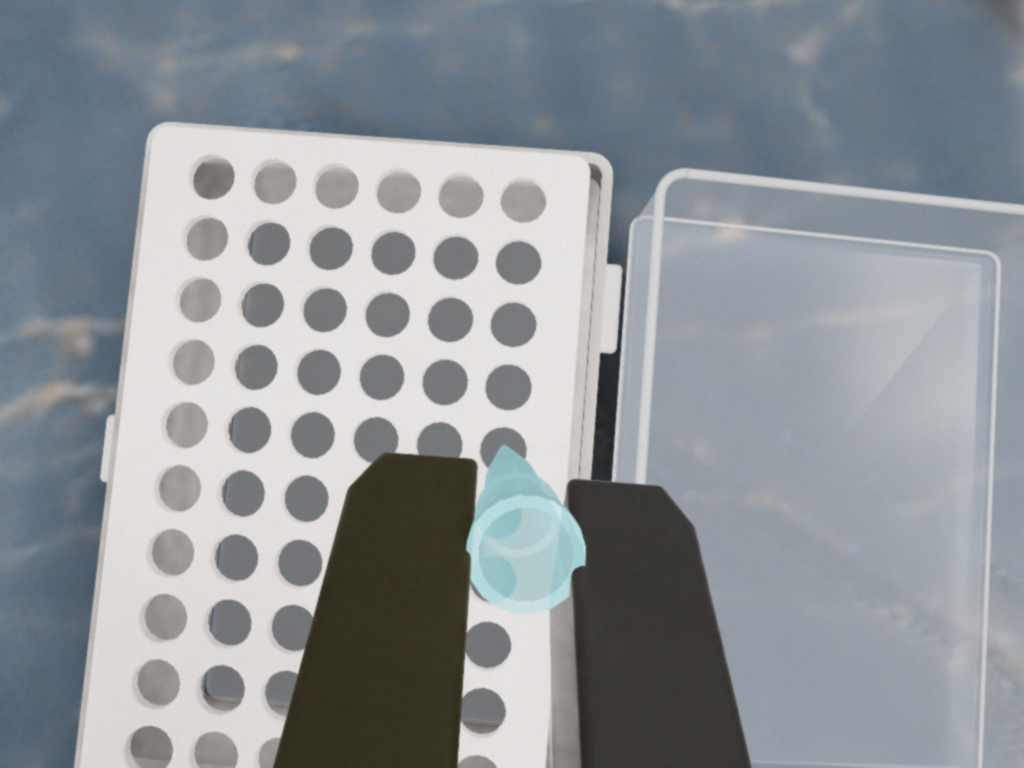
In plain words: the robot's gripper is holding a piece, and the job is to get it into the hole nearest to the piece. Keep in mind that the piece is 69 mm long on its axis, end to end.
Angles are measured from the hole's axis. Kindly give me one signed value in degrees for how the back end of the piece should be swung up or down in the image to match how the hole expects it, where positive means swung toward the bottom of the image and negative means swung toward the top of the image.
-6°

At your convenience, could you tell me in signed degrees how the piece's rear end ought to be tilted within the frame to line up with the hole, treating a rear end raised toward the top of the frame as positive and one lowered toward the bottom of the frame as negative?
+6°

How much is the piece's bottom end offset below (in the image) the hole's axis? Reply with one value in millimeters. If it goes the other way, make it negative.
0

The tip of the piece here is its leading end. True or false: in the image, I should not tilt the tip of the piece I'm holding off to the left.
True

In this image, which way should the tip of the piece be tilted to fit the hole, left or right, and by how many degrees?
Right, 3 degrees
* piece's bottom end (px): (504, 450)
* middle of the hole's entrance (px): (503, 450)
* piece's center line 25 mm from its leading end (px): (509, 471)
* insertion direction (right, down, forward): [0.02, 0.08, 1.00]
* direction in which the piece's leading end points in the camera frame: [-0.03, -0.04, 1.00]

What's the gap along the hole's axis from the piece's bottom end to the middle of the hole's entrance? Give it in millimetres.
Unclear when looking along the axis: probably 0 to 6 mm. A side view would settle it.
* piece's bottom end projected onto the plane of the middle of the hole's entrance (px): (505, 449)
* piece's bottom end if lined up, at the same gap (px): (502, 450)
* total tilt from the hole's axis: 7°
